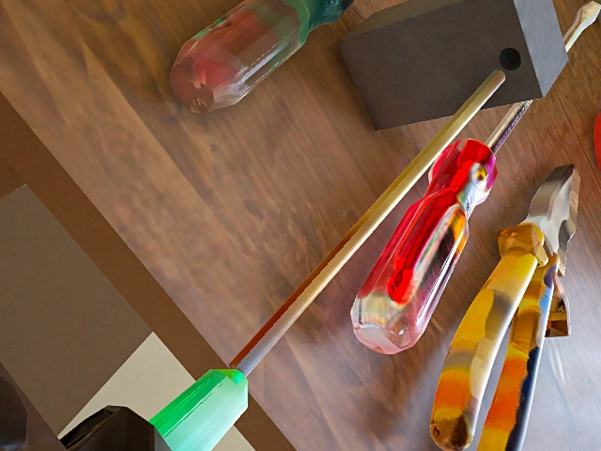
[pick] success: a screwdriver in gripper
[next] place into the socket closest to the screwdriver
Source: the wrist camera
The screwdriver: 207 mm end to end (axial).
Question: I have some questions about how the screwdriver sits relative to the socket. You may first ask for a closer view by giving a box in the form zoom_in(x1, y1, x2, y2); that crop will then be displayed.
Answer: zoom_in(450, 20, 550, 120)
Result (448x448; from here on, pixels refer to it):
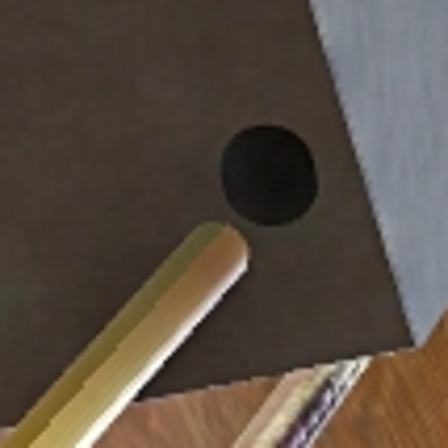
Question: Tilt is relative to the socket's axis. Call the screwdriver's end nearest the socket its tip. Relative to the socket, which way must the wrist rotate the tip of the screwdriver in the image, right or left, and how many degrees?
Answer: Left, 6 degrees
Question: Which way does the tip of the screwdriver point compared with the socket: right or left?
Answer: Right
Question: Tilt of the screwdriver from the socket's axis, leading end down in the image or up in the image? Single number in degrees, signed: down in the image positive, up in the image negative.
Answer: -3
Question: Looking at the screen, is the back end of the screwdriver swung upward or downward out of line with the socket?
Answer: downward
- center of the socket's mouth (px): x=268, y=176
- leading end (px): x=220, y=248
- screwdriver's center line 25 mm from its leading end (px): x=53, y=414
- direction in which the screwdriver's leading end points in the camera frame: [0.61, -0.57, 0.55]
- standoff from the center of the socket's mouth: 11.2 mm
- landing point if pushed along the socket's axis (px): x=271, y=184
